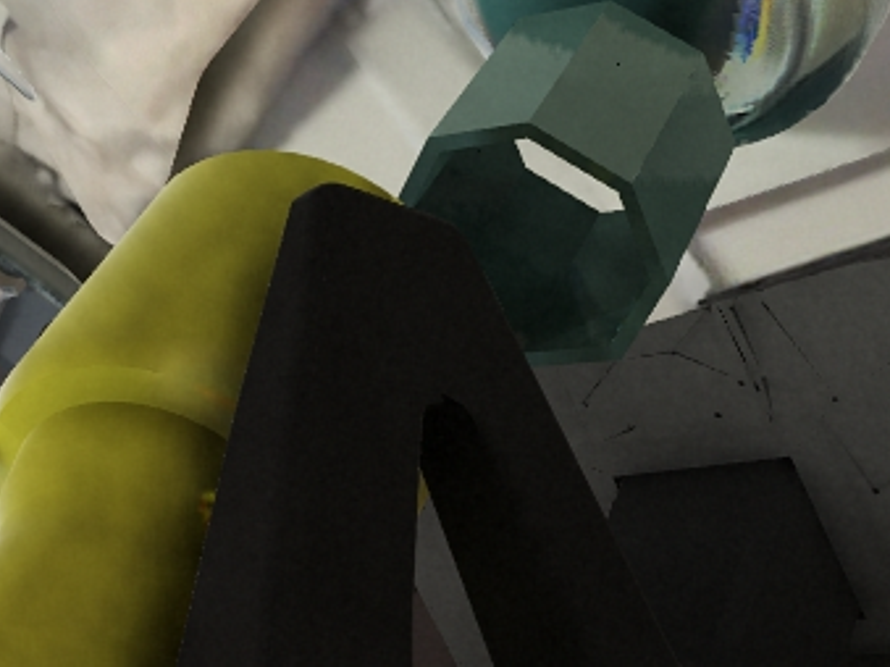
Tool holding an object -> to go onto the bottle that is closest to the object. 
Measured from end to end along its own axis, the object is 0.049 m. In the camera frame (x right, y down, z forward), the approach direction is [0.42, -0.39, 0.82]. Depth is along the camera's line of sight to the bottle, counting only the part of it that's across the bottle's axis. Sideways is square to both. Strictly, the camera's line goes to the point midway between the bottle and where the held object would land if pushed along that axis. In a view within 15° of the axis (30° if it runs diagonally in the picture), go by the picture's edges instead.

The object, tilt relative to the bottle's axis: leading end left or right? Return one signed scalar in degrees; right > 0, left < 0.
-2
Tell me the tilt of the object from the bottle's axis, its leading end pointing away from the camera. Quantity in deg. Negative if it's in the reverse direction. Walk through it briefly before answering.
If it were straight, the object would be seen about 44° from end-on
It's seen about 45° from end-on
Its back end leans 45 - 44 = 1° away from the camera, so its leading end points towards the camera
Final answer: -1
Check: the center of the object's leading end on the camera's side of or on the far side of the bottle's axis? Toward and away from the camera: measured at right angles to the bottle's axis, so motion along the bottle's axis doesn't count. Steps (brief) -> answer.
Leading end at (315, 300), bottle at (525, 249)
Gap along the axis ≈ 12.9 mm
Pushed straight on, it lands at (381, 212)
Its miss has a component of 53.0 px away from the camera
Scale that way ≈ 9.41 px/mm
Offset = 53.0 / 9.41 = 5.6 mm
Final answer: Far side
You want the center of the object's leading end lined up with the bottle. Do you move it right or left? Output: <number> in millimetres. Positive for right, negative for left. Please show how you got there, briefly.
Leading end at (315, 300), bottle at (525, 249)
Gap along the axis ≈ 12.9 mm
Pushed straight on, it lands at (381, 212)
Its miss has a component of 139.4 px left
Scale that way ≈ 12.38 px/mm
Offset = 139.4 / 12.38 = 11.3 mm
Final answer: 11.3
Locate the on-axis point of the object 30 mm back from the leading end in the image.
(127, 581)
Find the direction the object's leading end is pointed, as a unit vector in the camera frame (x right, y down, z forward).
[0.40, -0.42, 0.82]
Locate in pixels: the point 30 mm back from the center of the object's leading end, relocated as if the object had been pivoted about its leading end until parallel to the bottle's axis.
(115, 567)
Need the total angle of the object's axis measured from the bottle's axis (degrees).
2 degrees
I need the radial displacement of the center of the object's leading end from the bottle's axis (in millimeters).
12.6 mm
